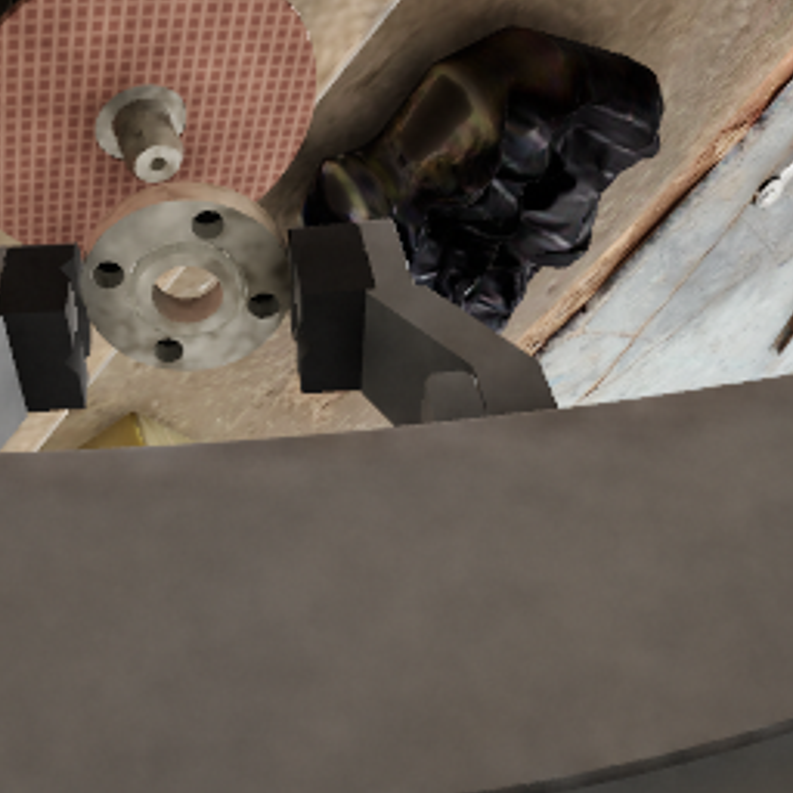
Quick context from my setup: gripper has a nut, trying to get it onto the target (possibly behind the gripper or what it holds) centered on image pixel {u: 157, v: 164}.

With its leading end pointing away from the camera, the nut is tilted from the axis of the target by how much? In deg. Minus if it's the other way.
+15

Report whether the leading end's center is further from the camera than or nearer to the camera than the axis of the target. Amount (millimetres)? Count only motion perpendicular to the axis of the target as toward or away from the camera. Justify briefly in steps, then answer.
Leading end at (186, 270), target at (157, 164)
Gap along the axis ≈ 21.7 mm
Pushed straight on, it lands at (148, 176)
Its miss has a component of 7.8 px further from the camera
Scale that way ≈ 4.62 px/mm
Offset = 7.8 / 4.62 = 1.7 mm
=> Further, 1.7 mm

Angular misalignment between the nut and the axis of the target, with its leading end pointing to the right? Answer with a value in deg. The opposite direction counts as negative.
+12
